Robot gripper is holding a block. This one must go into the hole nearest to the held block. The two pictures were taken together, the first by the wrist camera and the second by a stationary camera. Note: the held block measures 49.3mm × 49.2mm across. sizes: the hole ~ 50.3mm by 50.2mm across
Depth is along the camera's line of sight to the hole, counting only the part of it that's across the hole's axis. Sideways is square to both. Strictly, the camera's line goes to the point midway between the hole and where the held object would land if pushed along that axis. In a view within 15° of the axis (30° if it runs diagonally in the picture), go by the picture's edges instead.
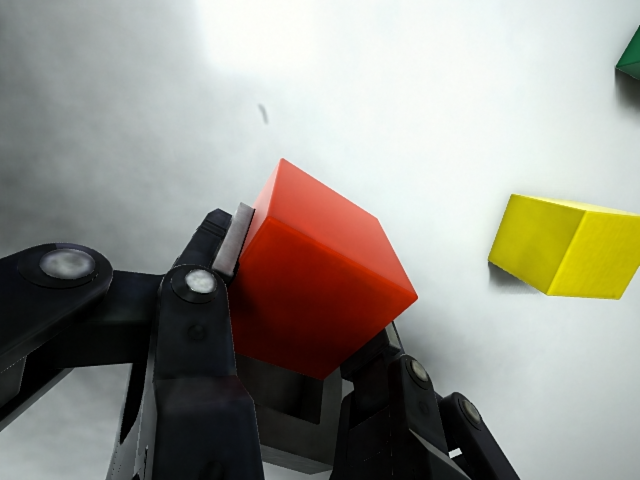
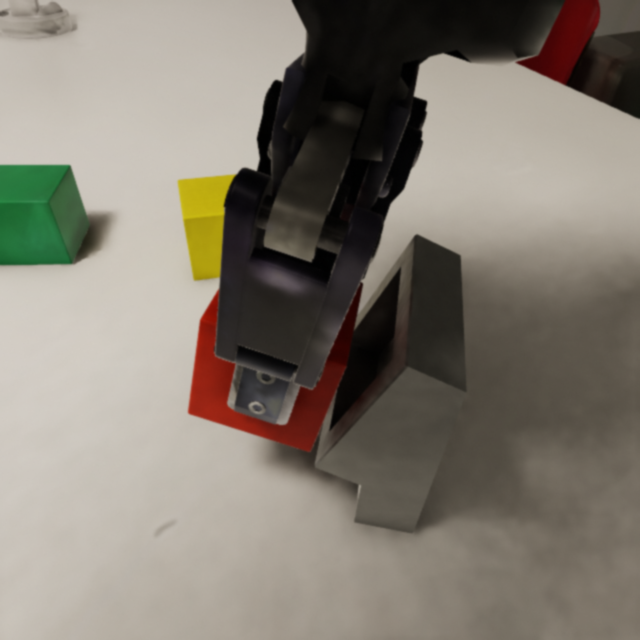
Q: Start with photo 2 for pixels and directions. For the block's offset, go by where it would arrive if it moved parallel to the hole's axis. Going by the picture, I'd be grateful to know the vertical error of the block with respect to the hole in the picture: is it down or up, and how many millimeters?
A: Down, 10.6 mm

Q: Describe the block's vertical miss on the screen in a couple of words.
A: Too far down

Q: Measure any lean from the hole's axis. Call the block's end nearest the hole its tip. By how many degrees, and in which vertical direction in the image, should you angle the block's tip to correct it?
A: 5.8° down

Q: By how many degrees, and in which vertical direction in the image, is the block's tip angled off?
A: 5.8° up

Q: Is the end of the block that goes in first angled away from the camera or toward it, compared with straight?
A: toward

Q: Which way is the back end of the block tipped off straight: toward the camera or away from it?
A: The back end is tipped away from the camera.
